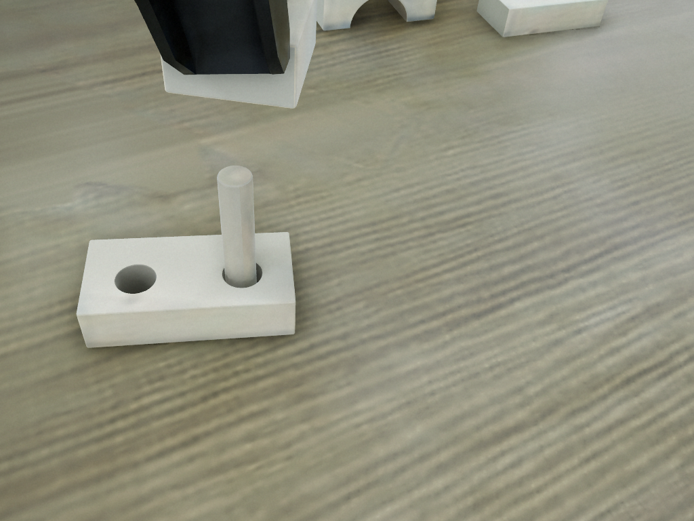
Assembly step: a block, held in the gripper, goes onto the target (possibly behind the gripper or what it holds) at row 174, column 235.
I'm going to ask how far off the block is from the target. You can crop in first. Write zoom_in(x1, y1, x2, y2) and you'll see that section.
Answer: zoom_in(110, 30, 340, 260)
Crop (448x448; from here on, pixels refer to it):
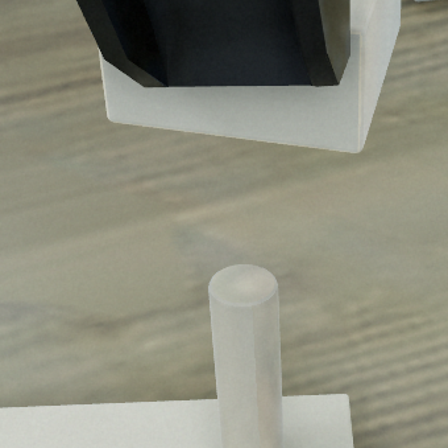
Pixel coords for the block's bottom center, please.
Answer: (262, 74)
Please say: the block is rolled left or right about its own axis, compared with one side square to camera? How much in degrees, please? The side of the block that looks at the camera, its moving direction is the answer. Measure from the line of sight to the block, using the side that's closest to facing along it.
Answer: 14 degrees left
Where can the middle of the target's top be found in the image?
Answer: (243, 282)
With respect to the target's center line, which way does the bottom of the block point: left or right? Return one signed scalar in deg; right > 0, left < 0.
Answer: 0
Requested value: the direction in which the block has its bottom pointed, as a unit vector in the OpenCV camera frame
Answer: [-0.07, 0.71, 0.70]
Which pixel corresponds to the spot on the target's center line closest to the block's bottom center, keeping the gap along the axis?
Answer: (232, 88)
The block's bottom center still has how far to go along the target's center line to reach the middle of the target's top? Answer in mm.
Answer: 28.8 mm
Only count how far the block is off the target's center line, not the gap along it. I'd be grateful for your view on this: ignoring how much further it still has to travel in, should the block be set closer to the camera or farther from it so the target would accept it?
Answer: closer
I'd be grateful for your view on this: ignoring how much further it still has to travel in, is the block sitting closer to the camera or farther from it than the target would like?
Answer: farther
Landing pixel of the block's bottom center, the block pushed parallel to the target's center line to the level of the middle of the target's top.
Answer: (270, 267)
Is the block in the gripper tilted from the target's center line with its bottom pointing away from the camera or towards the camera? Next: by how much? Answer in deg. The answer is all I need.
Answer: 0 degrees
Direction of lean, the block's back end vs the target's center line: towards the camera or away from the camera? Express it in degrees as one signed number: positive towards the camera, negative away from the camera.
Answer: 0
